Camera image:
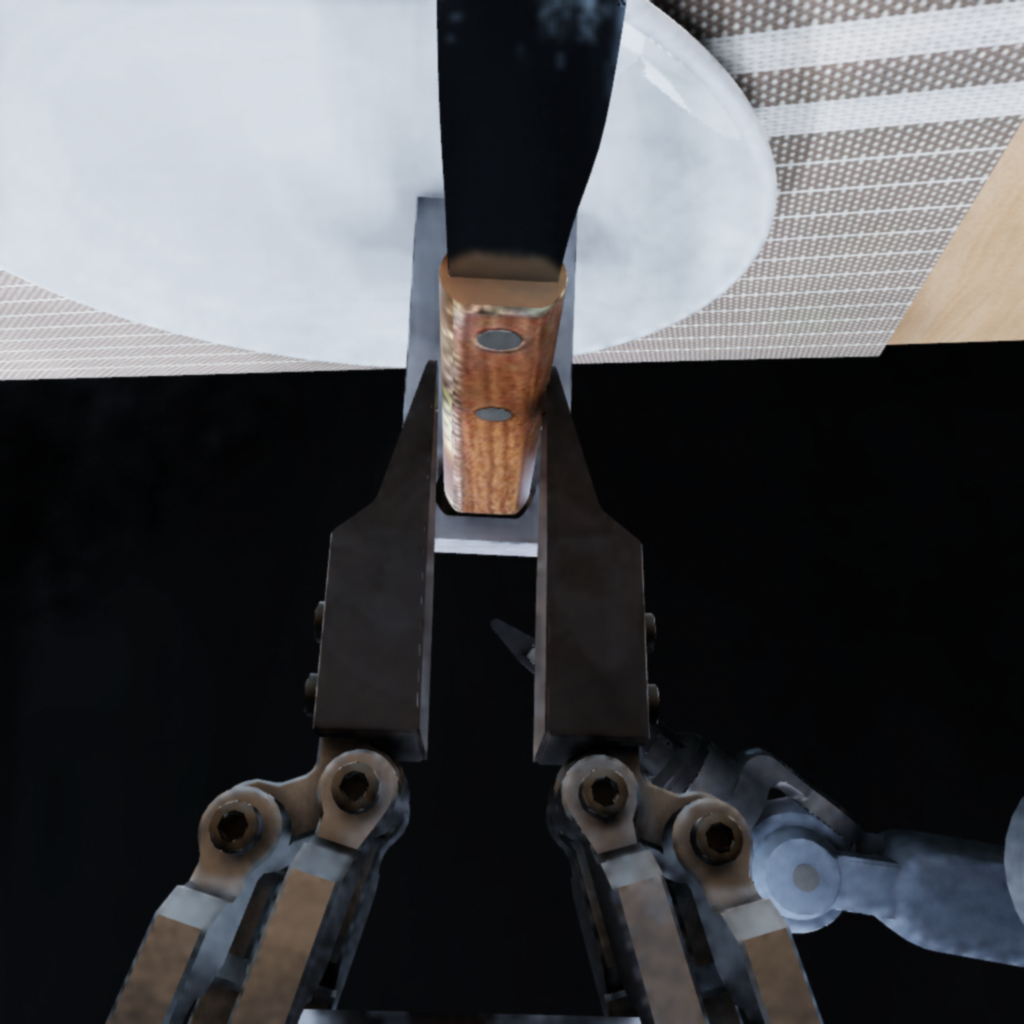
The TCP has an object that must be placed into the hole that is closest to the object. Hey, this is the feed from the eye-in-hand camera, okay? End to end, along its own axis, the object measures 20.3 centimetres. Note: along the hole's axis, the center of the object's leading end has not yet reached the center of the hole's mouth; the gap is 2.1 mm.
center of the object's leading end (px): (486, 490)
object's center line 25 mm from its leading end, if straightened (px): (491, 470)
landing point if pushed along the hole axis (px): (486, 491)
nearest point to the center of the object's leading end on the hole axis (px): (484, 478)
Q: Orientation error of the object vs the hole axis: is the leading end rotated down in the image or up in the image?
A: down
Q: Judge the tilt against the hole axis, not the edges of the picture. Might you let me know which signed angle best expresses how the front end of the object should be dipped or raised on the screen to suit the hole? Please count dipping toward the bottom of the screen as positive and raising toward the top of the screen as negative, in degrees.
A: -7°
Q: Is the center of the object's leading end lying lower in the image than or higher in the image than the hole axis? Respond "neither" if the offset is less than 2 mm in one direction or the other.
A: lower
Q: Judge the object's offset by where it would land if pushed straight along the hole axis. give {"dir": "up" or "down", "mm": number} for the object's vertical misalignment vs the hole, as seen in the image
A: {"dir": "down", "mm": 2.7}
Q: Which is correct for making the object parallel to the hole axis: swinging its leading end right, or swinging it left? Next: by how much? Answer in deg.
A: 1° left
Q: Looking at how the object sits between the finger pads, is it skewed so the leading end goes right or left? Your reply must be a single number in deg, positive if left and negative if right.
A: 1
